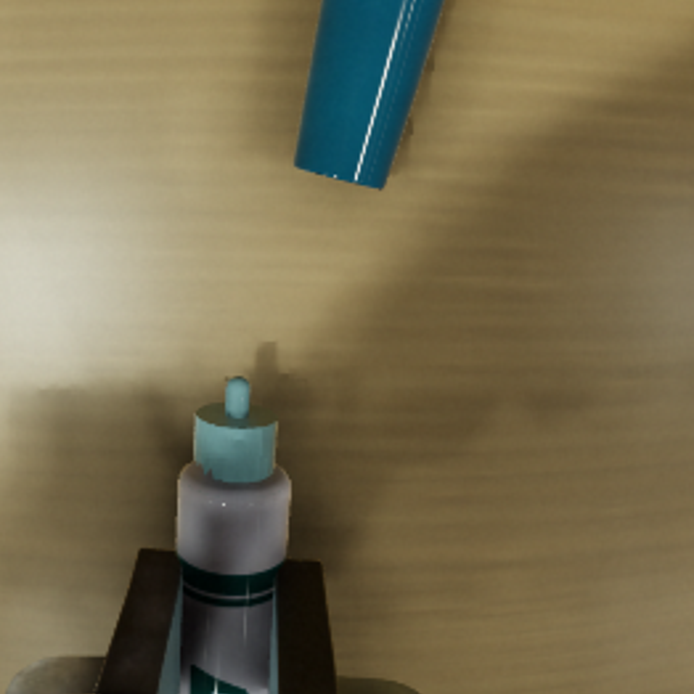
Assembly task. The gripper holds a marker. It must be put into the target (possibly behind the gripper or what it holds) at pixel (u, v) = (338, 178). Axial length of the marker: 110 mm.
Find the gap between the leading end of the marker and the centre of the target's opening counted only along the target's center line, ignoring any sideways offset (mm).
30.0

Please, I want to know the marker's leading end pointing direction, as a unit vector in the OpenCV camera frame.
[0.06, -0.99, -0.10]

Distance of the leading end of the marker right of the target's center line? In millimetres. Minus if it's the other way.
-6.5

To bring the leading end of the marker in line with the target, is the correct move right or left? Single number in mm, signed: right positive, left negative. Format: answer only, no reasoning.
6.5

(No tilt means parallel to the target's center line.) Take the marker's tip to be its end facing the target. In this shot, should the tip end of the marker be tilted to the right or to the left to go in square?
It should be tilted to the right.

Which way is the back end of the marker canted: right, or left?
It's canted right.

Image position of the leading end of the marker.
[238, 376]

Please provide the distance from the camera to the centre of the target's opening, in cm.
10.9 cm

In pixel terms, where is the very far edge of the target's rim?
[337, 177]

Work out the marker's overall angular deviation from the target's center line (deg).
11
